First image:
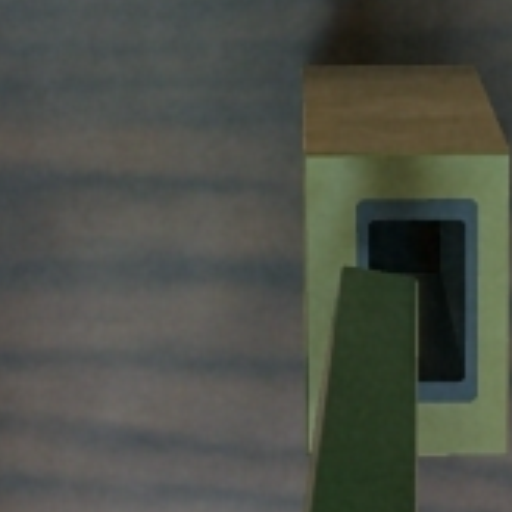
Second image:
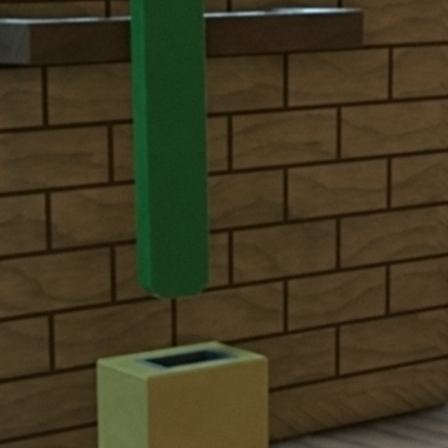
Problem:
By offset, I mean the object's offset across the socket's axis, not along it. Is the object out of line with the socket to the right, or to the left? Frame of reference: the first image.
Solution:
left
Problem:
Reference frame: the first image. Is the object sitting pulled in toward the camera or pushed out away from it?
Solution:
Pulled in toward the camera, 1 mm.
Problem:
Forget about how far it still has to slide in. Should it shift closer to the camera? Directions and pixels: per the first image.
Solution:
No
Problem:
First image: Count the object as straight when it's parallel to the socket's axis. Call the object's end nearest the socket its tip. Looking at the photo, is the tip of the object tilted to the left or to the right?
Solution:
To the right.
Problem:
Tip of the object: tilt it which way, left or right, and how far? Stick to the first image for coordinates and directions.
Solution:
3° to the left
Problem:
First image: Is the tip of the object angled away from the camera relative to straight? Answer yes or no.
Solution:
yes
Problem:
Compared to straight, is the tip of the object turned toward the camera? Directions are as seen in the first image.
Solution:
No
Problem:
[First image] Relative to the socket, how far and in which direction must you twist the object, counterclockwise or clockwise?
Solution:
Twist it 10° counterclockwise.
